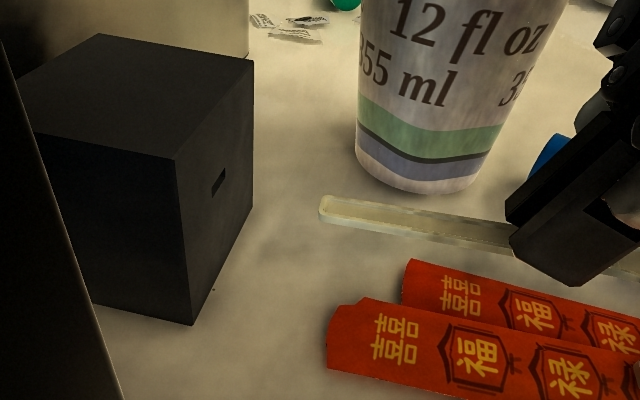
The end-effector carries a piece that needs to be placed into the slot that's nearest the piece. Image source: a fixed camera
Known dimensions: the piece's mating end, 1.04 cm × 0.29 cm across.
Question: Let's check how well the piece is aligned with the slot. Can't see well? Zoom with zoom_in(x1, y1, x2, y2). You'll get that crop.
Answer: zoom_in(170, 0, 550, 380)
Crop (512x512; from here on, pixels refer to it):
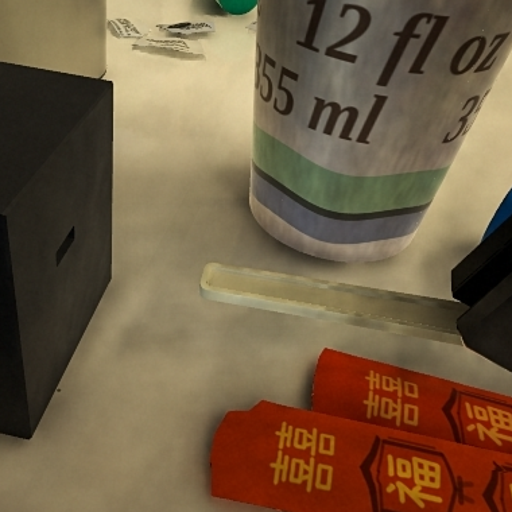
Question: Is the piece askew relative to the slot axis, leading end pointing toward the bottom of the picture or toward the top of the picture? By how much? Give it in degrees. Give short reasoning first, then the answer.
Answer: Leading end at (201, 279)
50 mm back along its center line: (432, 318)
If it were straight, that would be at (432, 326)
The difference has a component of 7.6 px toward the top of the picture
At about 4.71 px/mm, that's 7.6 / 4.71 = 1.6 mm
Its rear end leans asin(1.6 / 50) = 2° that way, so its leading end points toward the bottom of the picture
So: 2° down
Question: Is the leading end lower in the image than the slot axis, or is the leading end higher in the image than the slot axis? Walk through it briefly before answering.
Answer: Leading end at (201, 279), slot at (65, 245)
Gap along the axis ≈ 31.9 mm
Pushed straight in, it lands at (62, 250)
Its miss has a component of 5.6 px toward the bottom of the picture
Scale that way ≈ 4.45 px/mm
Offset = 5.6 / 4.45 = 1.3 mm
So: lower
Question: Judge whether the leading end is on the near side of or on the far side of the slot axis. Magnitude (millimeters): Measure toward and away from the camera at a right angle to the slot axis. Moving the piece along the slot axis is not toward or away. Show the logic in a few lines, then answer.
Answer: Leading end at (201, 279), slot at (65, 245)
Gap along the axis ≈ 31.9 mm
Pushed straight in, it lands at (62, 250)
Its miss has a component of 1.7 px to the near side
Scale that way ≈ 1.39 px/mm
Offset = 1.7 / 1.39 = 1.2 mm
So: 1.2 mm to the near side
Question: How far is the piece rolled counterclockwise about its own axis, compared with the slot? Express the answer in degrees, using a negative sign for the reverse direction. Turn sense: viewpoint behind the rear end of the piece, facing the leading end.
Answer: 2
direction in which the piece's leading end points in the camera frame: [-0.98, -0.17, 0.08]
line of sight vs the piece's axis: 86°
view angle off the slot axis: 72°
